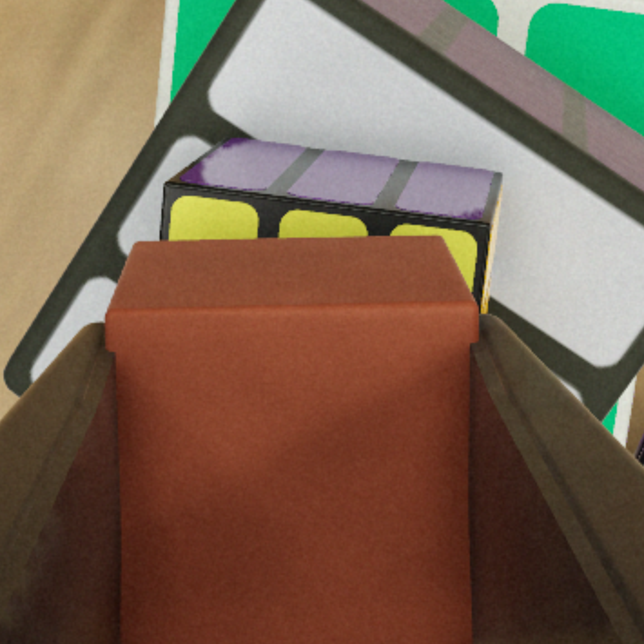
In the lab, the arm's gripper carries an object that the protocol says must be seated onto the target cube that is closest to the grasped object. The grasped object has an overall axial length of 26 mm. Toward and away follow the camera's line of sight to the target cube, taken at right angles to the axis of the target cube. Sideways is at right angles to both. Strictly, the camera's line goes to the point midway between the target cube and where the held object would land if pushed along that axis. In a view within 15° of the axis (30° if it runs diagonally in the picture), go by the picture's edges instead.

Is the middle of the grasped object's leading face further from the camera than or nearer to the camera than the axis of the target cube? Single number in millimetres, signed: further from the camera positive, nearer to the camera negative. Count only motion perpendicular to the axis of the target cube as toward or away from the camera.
0

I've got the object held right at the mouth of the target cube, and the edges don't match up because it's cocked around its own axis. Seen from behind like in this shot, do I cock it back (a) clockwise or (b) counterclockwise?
a

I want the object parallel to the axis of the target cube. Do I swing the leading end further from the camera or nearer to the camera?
nearer

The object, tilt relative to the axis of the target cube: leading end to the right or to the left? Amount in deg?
left, 8.1°

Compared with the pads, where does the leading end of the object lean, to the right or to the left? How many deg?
left, 0.2°

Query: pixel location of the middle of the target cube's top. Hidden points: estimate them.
[309, 362]

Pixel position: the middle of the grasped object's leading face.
[292, 386]

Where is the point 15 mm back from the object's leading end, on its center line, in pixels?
[294, 440]

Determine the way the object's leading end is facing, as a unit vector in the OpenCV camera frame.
[-0.09, -0.21, 0.97]

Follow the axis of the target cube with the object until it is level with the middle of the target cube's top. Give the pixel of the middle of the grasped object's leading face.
[304, 364]

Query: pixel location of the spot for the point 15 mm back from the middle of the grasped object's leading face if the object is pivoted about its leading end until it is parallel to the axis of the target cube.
[262, 441]

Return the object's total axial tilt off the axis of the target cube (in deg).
9.5°
